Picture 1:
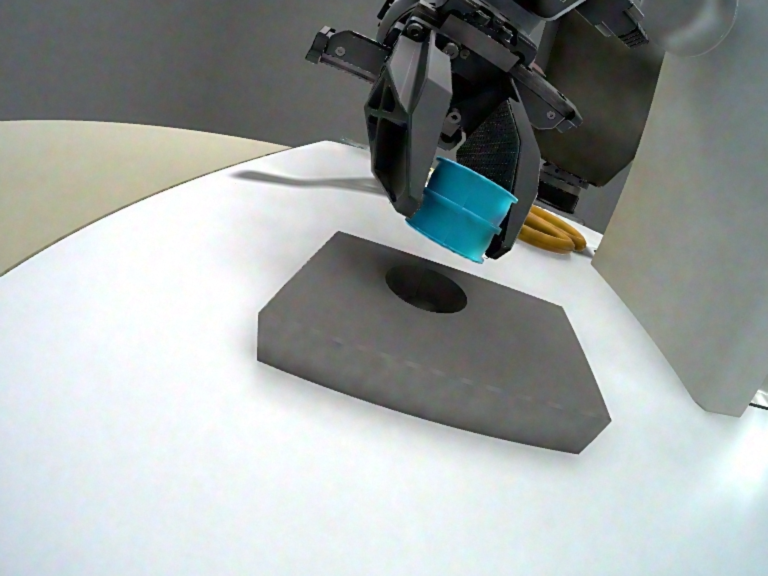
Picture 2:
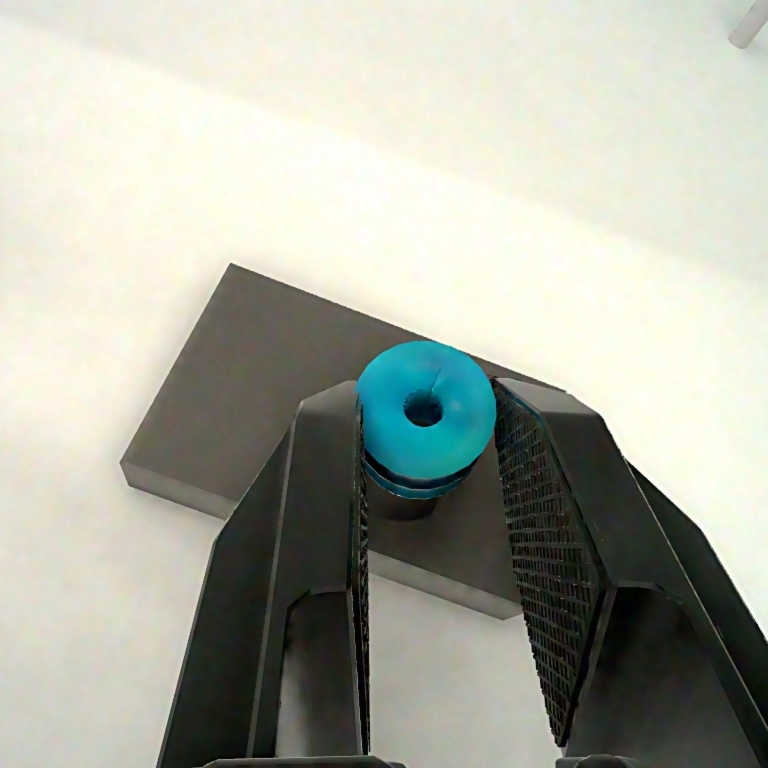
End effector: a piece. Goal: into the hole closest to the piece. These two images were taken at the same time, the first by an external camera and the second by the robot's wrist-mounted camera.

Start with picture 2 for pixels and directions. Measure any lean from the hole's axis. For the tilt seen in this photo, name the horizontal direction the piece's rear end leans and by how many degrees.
Left, 12°
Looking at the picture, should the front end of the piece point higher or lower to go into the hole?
lower
